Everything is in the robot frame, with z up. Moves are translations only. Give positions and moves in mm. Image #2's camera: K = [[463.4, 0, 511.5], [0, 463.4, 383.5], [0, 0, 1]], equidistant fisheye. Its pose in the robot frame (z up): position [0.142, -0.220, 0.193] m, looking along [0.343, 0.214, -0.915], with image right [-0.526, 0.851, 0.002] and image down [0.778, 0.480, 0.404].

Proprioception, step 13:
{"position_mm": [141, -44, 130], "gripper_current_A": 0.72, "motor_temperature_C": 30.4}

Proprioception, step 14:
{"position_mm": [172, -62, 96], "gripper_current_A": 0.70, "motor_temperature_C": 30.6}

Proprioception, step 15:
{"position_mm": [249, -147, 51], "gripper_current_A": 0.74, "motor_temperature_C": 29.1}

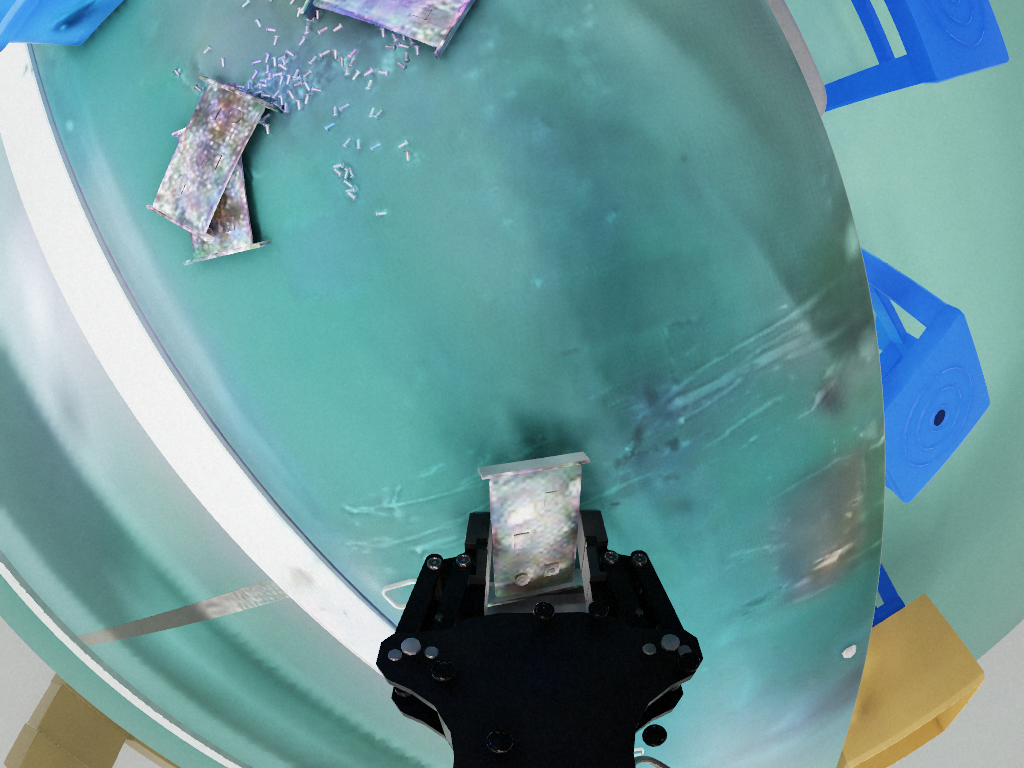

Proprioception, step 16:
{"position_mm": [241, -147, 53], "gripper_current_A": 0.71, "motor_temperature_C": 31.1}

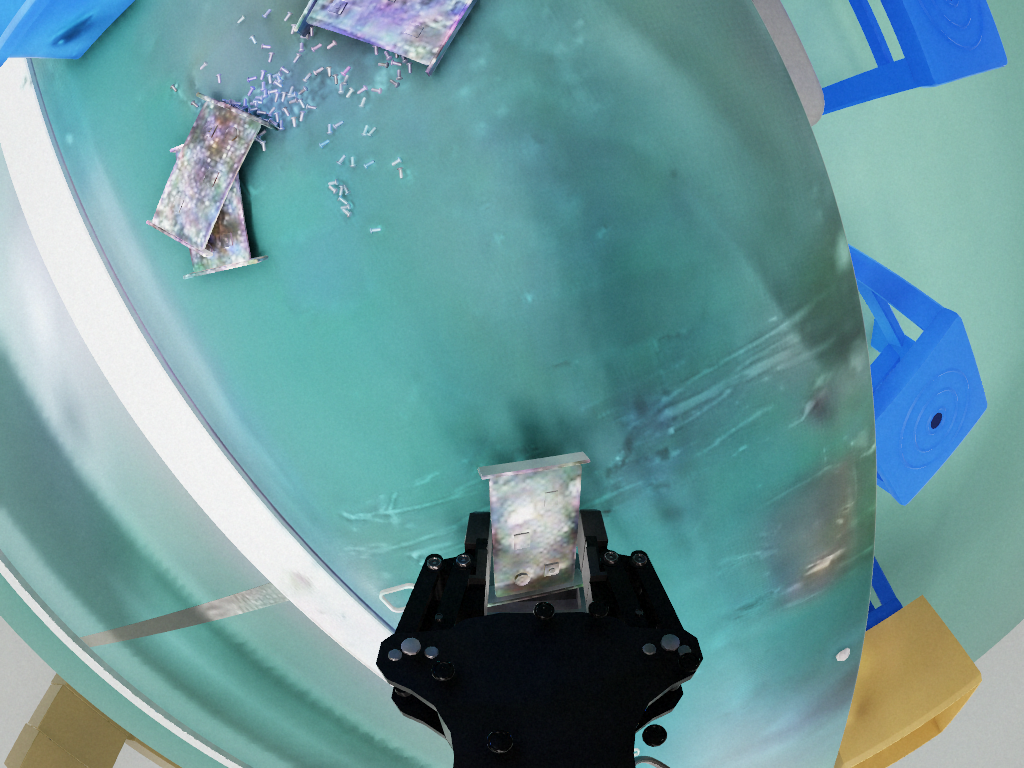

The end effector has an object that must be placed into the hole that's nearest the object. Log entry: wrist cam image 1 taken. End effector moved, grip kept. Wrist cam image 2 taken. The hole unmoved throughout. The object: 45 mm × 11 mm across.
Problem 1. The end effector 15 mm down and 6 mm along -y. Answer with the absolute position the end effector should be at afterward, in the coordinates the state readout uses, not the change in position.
[241, -153, 38]
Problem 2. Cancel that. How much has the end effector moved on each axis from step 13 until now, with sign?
[100, -103, -77]
